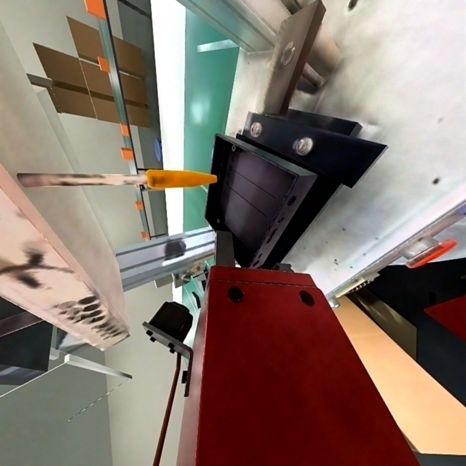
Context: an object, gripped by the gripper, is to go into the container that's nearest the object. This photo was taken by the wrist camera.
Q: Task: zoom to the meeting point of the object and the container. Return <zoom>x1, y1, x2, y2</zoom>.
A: <zoom>180, 120, 400, 340</zoom>
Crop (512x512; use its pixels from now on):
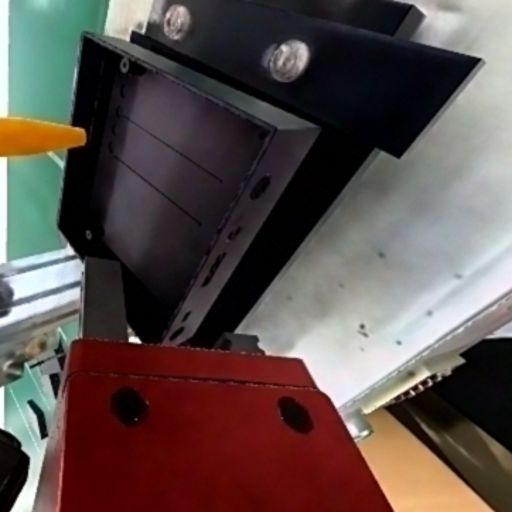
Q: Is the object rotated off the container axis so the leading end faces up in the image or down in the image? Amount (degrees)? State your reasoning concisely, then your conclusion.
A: Leading end at (158, 192)
20 mm back along its center line: (127, 197)
If it were straight, that would be at (127, 197)
The difference has a component of 0.4 px down in the image
At about 2.2 px/mm, that's 0.4 / 2.2 = 0.2 mm
Its back end leans asin(0.2 / 20) = 1° that way, so its leading end points up in the image
Final answer: Up, 1°
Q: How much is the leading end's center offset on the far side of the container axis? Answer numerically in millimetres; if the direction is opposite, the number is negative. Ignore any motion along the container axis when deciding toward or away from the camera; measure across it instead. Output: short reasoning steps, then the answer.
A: Leading end at (158, 192), container at (182, 186)
Gap along the axis ≈ 25.8 mm
Pushed straight in, it lands at (192, 187)
Its miss has a component of 9.2 px towards the camera
Scale that way ≈ 1.39 px/mm
Offset = 9.2 / 1.39 = 6.6 mm
Final answer: -6.6
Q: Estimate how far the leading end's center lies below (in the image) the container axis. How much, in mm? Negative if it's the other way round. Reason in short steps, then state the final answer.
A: Leading end at (158, 192), container at (182, 186)
Gap along the axis ≈ 25.8 mm
Pushed straight in, it lands at (192, 187)
Its miss has a component of 2.1 px down in the image
Scale that way ≈ 1.84 px/mm
Offset = 2.1 / 1.84 = 1.1 mm
Final answer: 1.1
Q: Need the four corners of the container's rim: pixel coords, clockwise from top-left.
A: (152, 45), (338, 127), (211, 318), (108, 215)
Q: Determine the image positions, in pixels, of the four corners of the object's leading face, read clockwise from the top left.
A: (120, 38), (323, 128), (192, 336), (84, 221)
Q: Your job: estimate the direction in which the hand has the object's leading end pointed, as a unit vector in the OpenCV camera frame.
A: [0.78, -0.24, 0.58]
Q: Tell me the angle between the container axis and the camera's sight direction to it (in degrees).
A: 42°
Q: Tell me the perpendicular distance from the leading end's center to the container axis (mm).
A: 6.7 mm
